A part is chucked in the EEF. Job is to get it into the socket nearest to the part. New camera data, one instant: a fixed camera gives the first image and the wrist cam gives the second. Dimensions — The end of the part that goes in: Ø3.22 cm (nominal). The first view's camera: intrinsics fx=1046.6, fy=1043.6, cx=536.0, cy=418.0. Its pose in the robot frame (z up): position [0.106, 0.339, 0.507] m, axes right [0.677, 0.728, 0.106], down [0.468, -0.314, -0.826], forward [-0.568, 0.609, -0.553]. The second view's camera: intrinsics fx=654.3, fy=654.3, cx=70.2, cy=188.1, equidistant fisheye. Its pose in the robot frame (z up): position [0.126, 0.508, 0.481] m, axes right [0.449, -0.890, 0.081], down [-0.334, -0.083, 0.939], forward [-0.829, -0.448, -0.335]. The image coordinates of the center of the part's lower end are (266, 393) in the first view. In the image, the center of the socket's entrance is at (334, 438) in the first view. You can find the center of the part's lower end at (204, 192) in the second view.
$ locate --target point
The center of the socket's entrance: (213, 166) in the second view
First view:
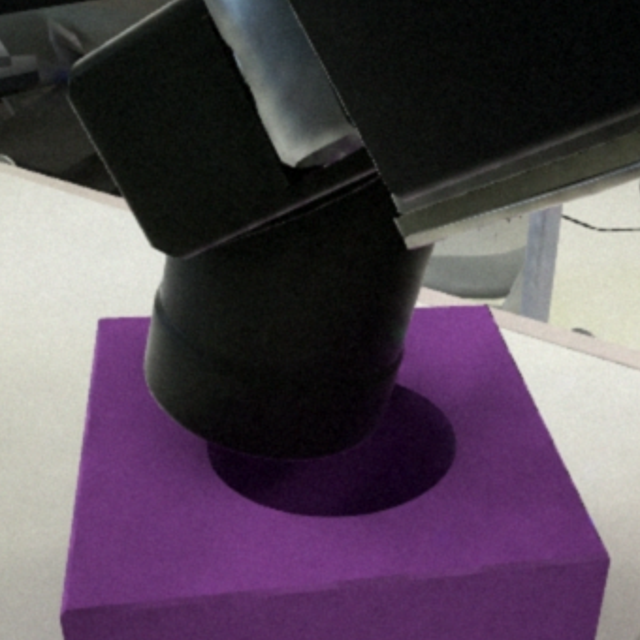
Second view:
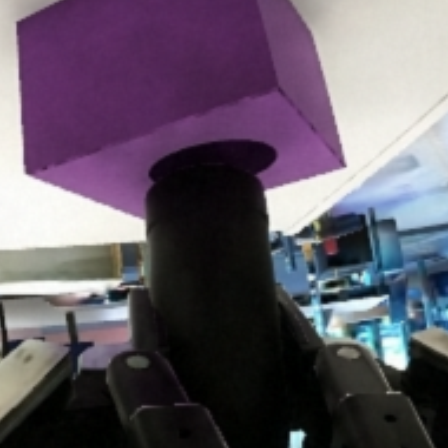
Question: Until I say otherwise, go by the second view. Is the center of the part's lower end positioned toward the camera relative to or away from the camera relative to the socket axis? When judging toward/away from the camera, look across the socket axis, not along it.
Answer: Away
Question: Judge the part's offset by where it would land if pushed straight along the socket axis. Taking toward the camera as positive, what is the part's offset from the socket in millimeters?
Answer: -10 mm
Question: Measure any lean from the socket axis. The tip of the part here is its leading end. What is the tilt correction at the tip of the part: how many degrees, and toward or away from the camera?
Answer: 13° toward the camera
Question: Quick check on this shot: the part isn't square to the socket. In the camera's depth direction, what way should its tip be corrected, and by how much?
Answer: Toward the camera, 13°
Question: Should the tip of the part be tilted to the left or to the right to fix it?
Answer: The tip should be tilted to the left.
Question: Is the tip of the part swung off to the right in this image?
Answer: Yes.
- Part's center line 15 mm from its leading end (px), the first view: (289, 299)
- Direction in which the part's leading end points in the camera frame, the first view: [-0.33, 0.80, 0.51]
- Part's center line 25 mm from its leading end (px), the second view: (212, 279)
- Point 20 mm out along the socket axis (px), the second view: (225, 243)
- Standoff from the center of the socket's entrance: 3 mm
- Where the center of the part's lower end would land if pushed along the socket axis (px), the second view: (202, 181)
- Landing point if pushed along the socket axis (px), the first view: (267, 413)
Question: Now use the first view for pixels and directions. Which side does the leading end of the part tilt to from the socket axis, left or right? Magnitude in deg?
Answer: 13 degrees left
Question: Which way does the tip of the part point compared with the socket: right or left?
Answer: Left
